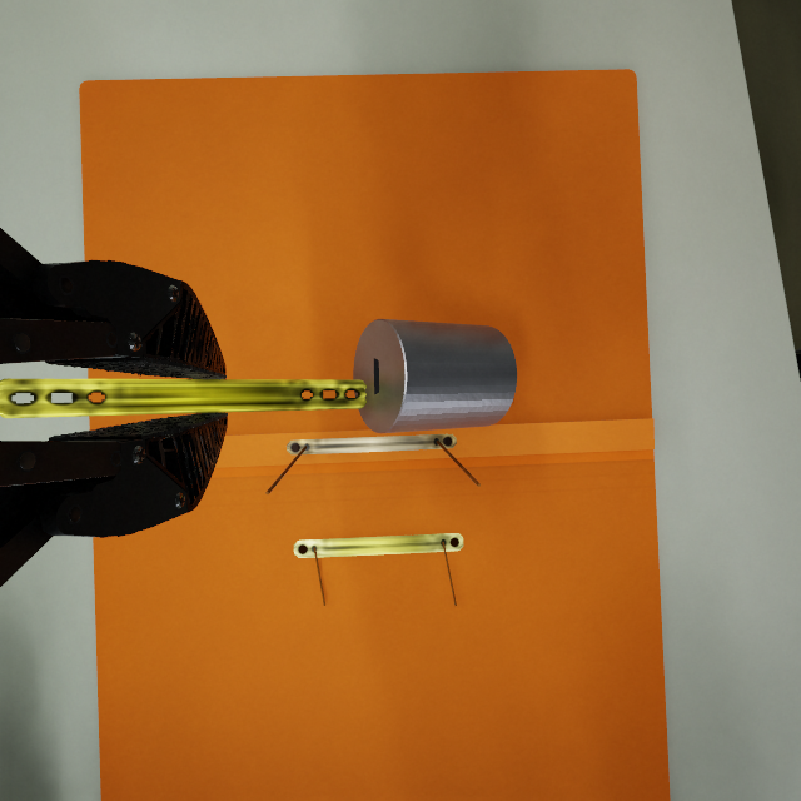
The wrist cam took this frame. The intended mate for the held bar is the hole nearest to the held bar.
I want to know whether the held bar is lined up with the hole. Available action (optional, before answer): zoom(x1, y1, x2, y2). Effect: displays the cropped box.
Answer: zoom(250, 330, 390, 470)
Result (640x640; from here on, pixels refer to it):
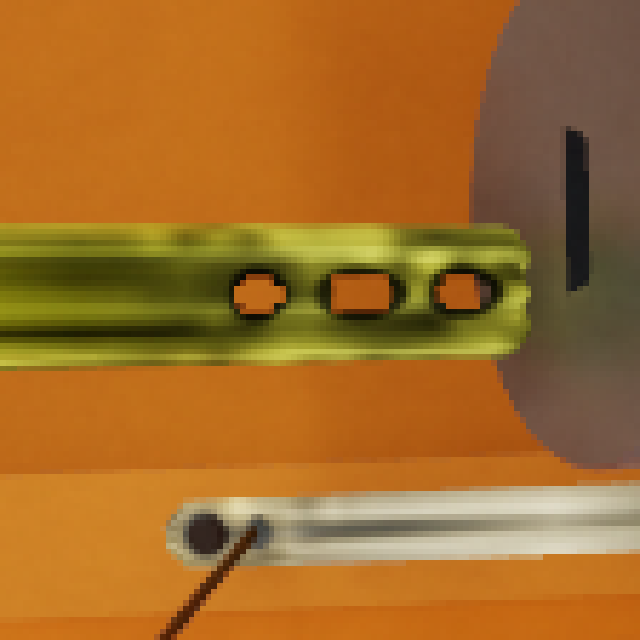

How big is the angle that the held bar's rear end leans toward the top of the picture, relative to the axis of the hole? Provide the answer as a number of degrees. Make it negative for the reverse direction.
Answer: +0.5

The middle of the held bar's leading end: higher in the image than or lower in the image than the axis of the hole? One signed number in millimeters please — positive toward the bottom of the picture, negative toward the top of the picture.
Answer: +8.1

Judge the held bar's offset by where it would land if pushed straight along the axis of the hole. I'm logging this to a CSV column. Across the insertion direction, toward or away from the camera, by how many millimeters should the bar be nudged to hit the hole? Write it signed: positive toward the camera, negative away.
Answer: 10.1

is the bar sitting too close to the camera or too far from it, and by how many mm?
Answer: too far from the camera, 10.1 mm

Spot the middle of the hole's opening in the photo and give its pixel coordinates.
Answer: (576, 210)

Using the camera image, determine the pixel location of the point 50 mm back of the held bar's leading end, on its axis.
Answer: (32, 297)

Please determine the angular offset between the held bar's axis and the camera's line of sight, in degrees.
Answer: 65.4 degrees

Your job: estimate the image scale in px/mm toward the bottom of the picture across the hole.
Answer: 10.1

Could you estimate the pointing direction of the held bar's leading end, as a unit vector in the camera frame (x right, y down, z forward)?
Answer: [0.88, -0.02, 0.48]

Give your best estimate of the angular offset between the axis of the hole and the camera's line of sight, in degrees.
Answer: 62.7 degrees

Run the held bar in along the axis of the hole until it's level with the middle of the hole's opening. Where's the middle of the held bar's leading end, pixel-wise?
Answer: (532, 291)

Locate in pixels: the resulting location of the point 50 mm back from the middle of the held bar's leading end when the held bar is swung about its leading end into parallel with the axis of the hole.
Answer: (35, 302)

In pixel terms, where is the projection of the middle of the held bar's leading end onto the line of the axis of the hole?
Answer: (571, 210)
